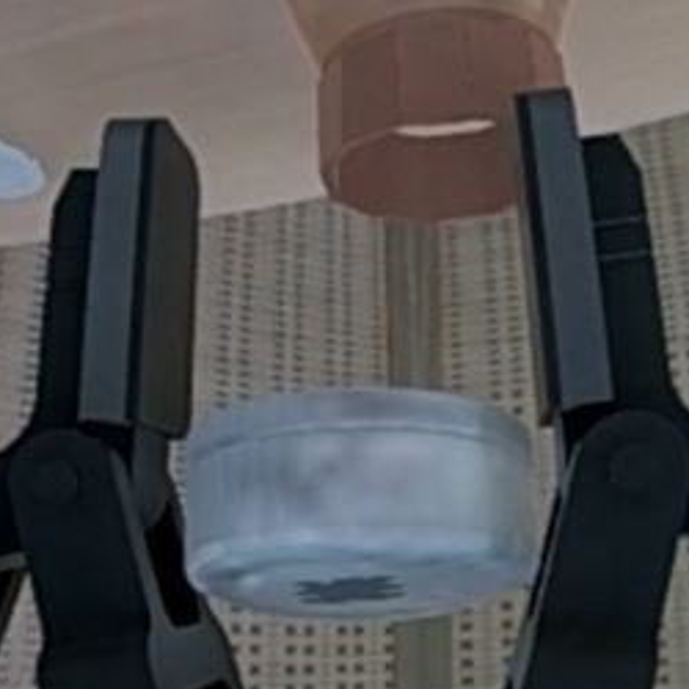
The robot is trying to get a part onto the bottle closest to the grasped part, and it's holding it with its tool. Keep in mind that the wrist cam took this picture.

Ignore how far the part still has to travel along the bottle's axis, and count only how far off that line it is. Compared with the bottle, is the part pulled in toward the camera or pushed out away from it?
Pulled in
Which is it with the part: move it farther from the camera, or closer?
Move it farther from the camera, 2.6 mm.
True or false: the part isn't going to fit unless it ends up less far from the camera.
False
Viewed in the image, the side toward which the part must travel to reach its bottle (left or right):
Right
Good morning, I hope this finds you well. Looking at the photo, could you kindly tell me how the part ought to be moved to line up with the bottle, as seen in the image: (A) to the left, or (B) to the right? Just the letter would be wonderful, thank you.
B
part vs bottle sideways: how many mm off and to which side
12.7 mm, left
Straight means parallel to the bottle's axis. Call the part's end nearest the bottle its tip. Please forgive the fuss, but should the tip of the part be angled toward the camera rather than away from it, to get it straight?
Yes
